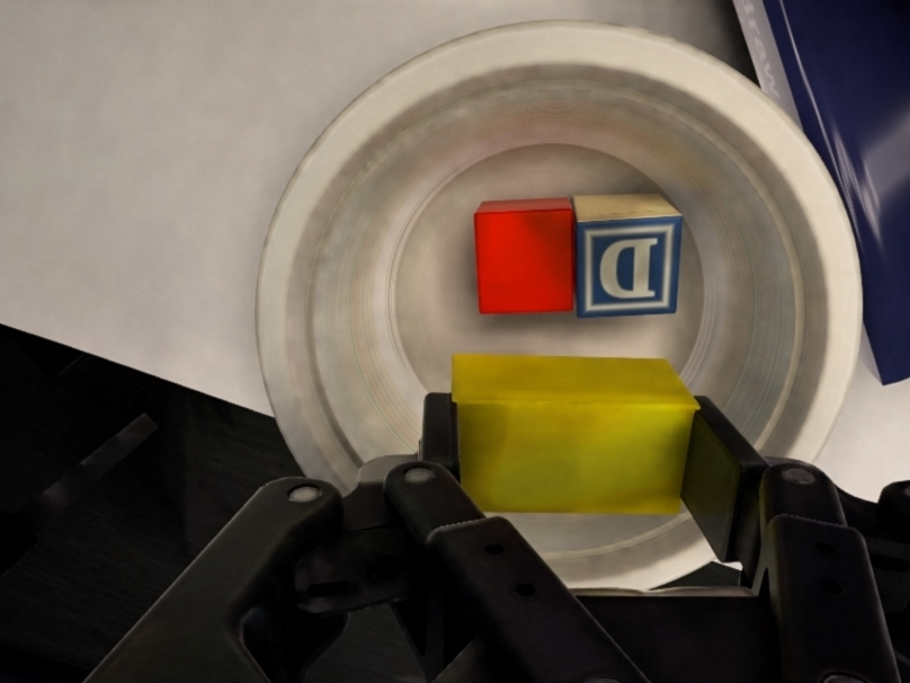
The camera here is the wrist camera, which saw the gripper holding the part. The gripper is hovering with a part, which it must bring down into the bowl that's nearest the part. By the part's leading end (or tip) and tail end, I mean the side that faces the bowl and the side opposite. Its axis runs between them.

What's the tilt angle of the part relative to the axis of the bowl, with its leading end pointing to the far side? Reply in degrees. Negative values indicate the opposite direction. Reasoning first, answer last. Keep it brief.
If it were straight, the part would be seen about 22° from end-on
It's seen about 26° from end-on
Its tail end leans 26 - 22 = 4° to the far side, so its leading end points to the near side
Final answer: -4
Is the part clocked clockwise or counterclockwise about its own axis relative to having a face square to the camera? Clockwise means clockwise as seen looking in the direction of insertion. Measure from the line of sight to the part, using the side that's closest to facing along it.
clockwise
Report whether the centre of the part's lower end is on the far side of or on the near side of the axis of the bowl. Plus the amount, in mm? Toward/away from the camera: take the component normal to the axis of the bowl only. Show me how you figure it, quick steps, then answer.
Leading end at (555, 406), bowl at (547, 361)
Gap along the axis ≈ 5.4 mm
Pushed straight in, it lands at (554, 399)
Its miss has a component of 38.1 px to the far side
Scale that way ≈ 3.54 px/mm
Offset = 38.1 / 3.54 = 10.8 mm
Final answer: 10.8 mm to the far side
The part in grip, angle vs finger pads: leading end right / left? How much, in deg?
1° right
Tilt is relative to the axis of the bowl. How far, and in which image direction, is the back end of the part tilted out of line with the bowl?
6° to the right
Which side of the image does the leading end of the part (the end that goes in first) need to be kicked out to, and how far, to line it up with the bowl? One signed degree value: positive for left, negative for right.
-6°
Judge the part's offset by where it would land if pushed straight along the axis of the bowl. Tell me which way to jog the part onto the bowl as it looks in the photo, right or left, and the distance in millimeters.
Left, 1.5 millimeters
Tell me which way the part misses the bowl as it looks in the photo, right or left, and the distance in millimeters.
Right, 1.5 millimeters
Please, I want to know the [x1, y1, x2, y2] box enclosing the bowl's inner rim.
[285, 66, 823, 580]
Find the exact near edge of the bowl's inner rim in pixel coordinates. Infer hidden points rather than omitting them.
(531, 62)
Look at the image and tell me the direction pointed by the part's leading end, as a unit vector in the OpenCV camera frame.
[-0.03, -0.46, 0.89]
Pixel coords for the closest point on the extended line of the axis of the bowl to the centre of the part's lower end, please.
(547, 368)
